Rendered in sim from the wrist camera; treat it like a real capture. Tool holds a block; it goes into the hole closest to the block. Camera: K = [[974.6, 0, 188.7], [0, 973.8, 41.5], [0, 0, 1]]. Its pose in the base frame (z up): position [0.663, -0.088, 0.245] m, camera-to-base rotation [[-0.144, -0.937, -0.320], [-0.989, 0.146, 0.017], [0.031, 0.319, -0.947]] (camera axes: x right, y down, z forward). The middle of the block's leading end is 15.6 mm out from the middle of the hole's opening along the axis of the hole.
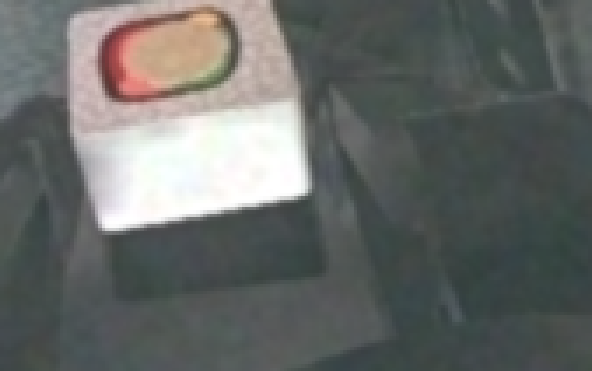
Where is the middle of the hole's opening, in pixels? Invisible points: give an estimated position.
(205, 192)

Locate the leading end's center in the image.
(194, 144)

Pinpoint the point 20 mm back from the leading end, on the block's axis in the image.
(176, 58)

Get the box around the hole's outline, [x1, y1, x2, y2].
[96, 94, 332, 306]

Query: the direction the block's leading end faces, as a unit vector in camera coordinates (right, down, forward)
[0.16, 0.81, 0.57]

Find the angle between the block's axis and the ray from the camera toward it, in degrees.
49°

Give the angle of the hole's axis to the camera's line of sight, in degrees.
33°

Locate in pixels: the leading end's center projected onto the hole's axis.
(197, 147)

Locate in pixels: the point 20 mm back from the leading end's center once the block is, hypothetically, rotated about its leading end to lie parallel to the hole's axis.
(182, 76)

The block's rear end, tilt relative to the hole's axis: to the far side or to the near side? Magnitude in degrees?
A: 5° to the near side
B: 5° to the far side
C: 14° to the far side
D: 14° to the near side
C

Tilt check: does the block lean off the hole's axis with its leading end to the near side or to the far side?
Near side

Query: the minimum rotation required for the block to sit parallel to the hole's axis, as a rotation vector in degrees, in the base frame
[1, -14, -1]

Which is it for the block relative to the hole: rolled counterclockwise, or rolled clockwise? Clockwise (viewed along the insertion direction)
Counterclockwise

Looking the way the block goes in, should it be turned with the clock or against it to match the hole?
With it

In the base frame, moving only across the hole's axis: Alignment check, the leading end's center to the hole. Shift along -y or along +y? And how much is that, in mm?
-y, 0.5 mm

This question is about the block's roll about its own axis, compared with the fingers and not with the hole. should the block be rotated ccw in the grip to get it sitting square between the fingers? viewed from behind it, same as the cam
no

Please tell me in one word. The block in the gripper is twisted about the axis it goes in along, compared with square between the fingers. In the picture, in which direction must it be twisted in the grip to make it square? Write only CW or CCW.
CW

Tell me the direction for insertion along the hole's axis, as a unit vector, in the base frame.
[-0.87, 0.00, -0.50]

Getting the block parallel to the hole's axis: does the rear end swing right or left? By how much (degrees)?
Right, 1°
